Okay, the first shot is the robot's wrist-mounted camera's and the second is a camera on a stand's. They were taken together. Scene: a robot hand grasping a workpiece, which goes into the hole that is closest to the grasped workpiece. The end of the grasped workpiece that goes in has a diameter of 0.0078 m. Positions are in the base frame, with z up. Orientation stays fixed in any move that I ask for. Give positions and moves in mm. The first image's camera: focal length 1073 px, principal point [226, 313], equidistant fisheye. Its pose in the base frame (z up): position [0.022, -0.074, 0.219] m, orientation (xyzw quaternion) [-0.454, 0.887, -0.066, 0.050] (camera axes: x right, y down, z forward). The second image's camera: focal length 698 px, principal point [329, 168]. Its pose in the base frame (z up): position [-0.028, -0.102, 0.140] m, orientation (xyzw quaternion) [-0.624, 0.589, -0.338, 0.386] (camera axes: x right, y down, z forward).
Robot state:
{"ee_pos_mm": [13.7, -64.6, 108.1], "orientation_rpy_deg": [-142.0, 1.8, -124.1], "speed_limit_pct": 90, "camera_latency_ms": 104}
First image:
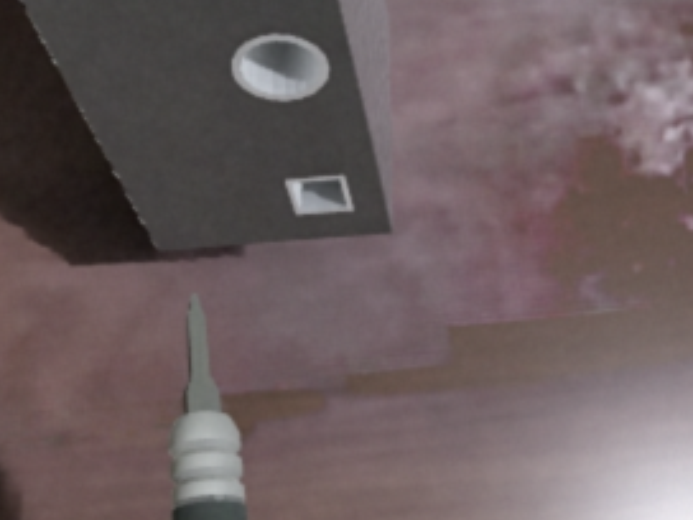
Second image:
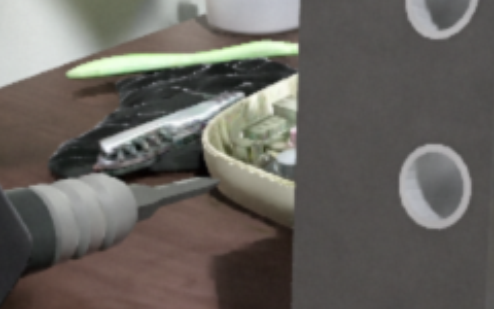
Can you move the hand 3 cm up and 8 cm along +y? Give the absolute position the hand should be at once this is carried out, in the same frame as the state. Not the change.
[13.7, 15.4, 138.1]
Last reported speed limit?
90%
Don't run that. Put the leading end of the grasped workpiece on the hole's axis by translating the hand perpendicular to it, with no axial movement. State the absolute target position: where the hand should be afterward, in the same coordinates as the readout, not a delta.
[8.7, -70.9, 108.5]
